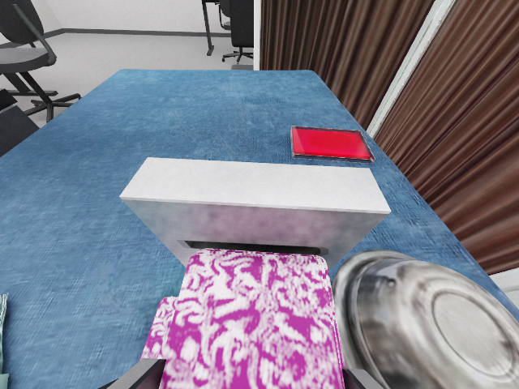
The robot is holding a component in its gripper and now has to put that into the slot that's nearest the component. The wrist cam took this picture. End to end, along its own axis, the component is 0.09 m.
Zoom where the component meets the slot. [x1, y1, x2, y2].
[120, 79, 430, 389]
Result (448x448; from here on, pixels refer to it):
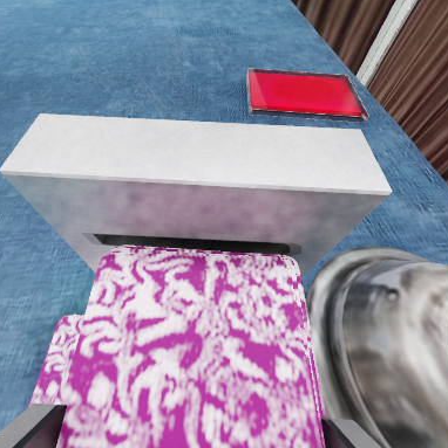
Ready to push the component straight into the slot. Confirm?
No. Shift the component 3.4 mm left. Then guide it straight in.
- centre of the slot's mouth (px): (193, 244)
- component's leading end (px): (203, 251)
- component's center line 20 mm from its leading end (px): (199, 323)
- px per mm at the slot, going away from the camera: 1.2
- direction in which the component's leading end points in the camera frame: [0.05, -0.79, 0.61]
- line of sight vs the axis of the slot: 67°
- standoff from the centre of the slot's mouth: 2.1 mm
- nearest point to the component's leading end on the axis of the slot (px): (192, 250)
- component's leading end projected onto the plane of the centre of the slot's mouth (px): (203, 244)
